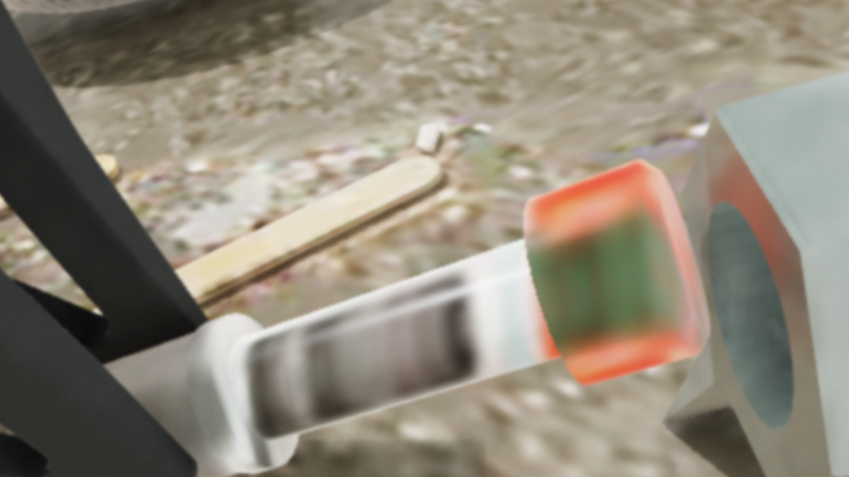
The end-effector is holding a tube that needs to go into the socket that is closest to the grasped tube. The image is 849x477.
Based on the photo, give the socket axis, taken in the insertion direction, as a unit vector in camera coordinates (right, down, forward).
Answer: [0.96, -0.25, -0.10]
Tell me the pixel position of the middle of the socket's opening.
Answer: (747, 316)
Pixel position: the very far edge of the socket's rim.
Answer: (717, 320)
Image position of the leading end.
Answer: (684, 252)
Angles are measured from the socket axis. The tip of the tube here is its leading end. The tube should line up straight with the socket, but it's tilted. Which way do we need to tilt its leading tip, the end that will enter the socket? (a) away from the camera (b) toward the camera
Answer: a
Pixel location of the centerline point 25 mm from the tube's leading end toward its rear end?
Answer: (451, 327)
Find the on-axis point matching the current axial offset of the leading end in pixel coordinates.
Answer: (704, 327)
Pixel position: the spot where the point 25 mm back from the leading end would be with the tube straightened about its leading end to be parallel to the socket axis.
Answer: (435, 318)
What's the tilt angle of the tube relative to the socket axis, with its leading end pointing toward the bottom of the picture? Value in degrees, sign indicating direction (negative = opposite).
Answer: -3
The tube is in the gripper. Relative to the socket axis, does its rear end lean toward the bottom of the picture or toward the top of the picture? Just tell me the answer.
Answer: down
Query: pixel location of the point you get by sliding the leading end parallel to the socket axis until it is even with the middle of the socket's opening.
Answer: (726, 241)
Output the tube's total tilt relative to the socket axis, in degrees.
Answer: 19
